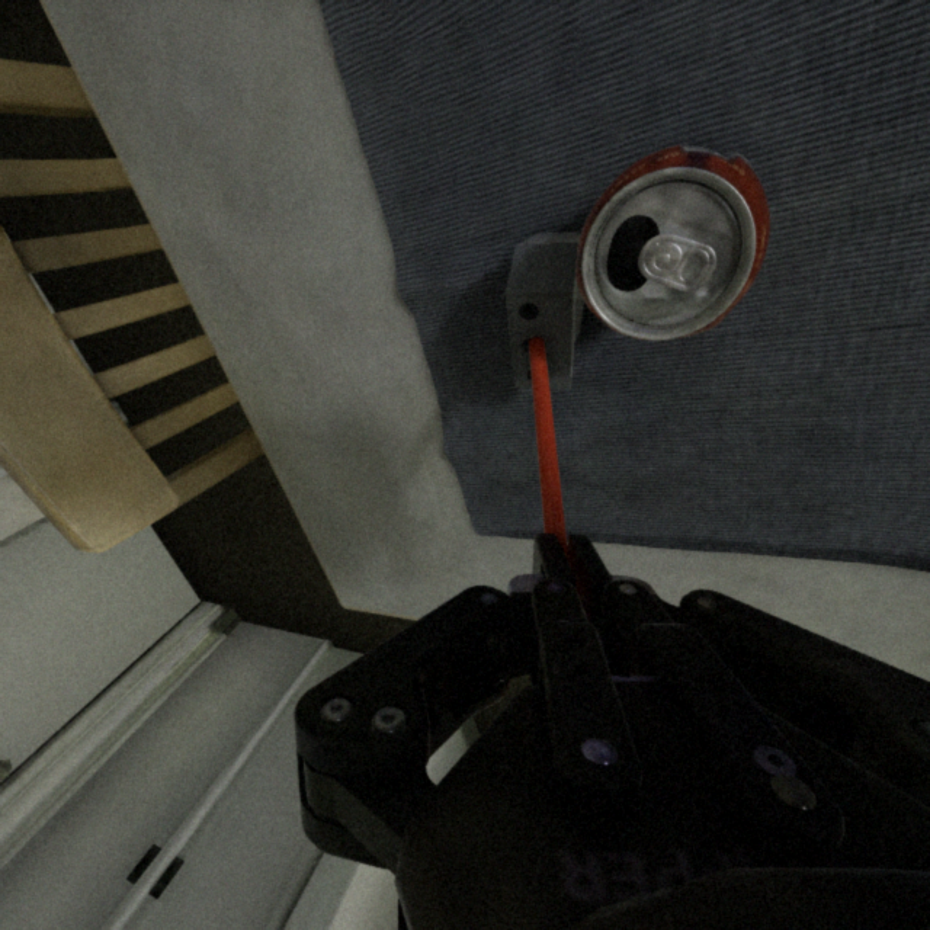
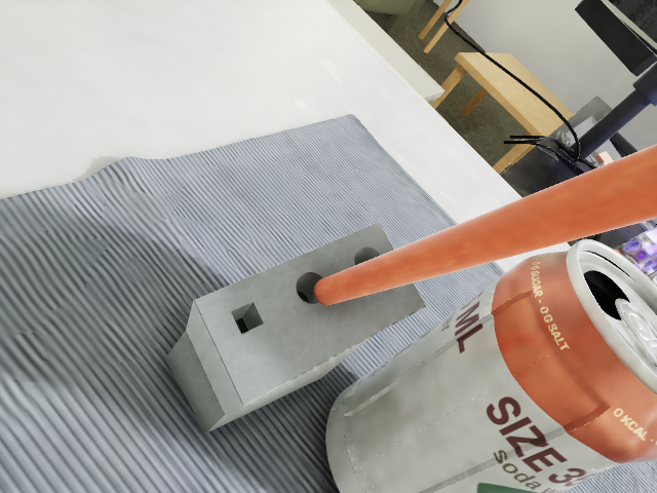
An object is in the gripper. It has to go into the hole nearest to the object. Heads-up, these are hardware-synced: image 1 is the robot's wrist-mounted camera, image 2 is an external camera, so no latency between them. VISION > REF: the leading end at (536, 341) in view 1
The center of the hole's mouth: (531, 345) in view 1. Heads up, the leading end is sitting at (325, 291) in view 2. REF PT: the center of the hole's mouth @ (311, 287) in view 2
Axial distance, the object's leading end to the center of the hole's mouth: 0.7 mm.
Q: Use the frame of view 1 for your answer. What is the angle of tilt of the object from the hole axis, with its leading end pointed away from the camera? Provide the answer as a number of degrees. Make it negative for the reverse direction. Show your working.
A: If it were straight, the object would be seen about 42° from end-on
It's seen about 41° from end-on
Its rear end leans 42 - 41 = 1° nearer to the camera, so its leading end points further from the camera
Answer: 1
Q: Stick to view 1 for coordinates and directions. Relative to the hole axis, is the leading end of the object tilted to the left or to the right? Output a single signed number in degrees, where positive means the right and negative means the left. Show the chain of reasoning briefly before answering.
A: Leading end at (536, 341)
50 mm back along its center line: (543, 414)
If it were straight, that would be at (525, 415)
The difference has a component of 17.6 px to the right
At about 2.19 px/mm, that's 17.6 / 2.19 = 8.0 mm
Its rear end leans asin(8.0 / 50) = 9° that way, so its leading end points to the left
Answer: -9
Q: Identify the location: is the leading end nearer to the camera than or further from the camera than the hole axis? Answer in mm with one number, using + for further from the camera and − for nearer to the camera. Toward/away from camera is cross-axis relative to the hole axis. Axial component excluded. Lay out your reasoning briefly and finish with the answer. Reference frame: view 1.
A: View 1: leading end at (536, 341), hole at (531, 345)
View 2: leading end at (325, 291), hole at (311, 287)
Let g be the gap along the axis, d the offset away from view 1's camera, and s the offset to the right in view 1
s ≈ 2.5 mm
In view 1 it looks -2.1 mm out along the axis: 0.67 g + 0.74 d - 0.01 s = -2.1
In view 2 it looks 2.1 mm out along the axis: 0.39 g - 0.81 d - 0.43 s = 2.1
Solving: g = 0.8 mm, d = -3.5 mm
Answer: -3.5
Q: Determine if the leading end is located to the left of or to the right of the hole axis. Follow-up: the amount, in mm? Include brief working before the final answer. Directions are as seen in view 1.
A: Leading end at (536, 341), hole at (531, 345)
Gap along the axis ≈ 0.7 mm
Pushed straight in, it lands at (536, 341)
Its miss has a component of 4.8 px to the right
Scale that way ≈ 1.92 px/mm
Offset = 4.8 / 1.92 = 2.5 mm
Answer: 2.5 mm right
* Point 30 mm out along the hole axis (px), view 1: (524, 387)
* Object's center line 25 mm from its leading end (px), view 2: (363, 279)
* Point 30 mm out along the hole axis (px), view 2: (345, 253)
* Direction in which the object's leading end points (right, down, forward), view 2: [-0.38, 0.21, 0.90]
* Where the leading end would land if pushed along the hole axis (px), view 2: (325, 292)
